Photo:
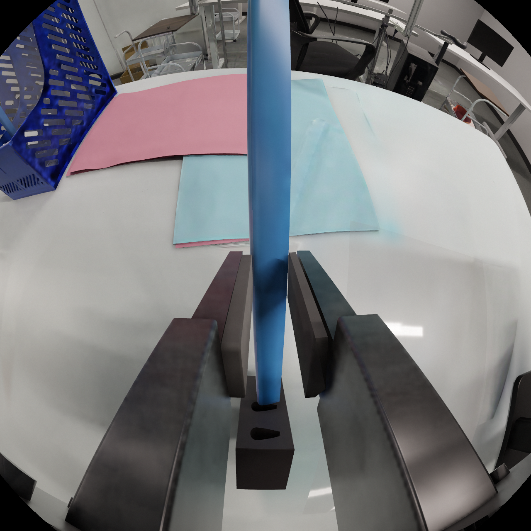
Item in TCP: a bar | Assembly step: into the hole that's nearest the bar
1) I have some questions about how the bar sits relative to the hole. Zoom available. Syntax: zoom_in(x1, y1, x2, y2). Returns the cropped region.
zoom_in(230, 330, 330, 430)
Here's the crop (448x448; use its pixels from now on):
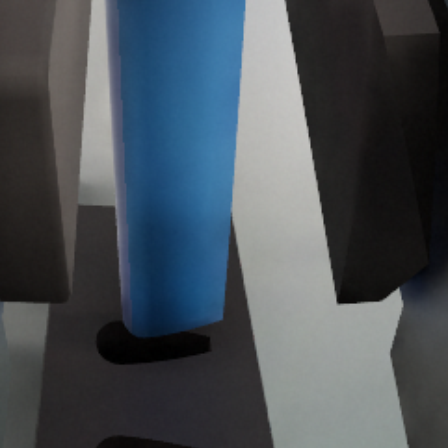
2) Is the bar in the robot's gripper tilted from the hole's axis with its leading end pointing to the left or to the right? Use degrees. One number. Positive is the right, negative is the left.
2
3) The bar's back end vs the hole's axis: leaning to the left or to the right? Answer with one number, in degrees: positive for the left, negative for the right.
2
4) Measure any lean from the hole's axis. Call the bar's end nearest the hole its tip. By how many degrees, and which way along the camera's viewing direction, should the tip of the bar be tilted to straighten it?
22° toward the camera
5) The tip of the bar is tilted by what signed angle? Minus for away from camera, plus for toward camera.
-22°
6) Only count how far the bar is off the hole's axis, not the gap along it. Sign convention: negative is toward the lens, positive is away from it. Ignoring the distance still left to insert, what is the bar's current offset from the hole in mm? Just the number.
1.7
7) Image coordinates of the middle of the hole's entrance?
(153, 343)
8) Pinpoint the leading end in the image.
(172, 313)
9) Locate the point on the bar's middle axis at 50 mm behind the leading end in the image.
(174, 58)
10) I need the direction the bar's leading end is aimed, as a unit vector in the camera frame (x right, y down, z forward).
[0.00, 0.89, 0.45]
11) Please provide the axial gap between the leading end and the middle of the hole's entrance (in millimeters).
4.2 mm
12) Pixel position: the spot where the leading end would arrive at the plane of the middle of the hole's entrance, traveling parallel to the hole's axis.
(170, 336)
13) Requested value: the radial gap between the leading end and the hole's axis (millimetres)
2.8 mm
